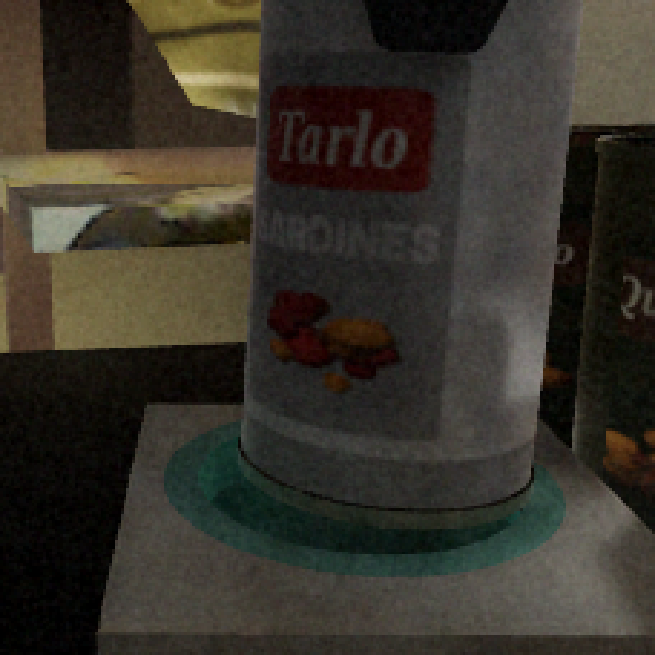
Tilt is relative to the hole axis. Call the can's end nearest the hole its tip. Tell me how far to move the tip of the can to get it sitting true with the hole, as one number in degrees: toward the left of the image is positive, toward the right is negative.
-1.7°

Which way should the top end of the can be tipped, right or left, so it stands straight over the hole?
It should be tipped left.

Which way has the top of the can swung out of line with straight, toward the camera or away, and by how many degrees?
Away from the camera, 1.6°

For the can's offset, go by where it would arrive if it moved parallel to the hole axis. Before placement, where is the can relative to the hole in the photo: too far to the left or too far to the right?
It's too far to the right.

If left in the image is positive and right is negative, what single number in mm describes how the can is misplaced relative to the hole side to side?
-4 mm

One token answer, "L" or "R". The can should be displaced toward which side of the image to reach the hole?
L
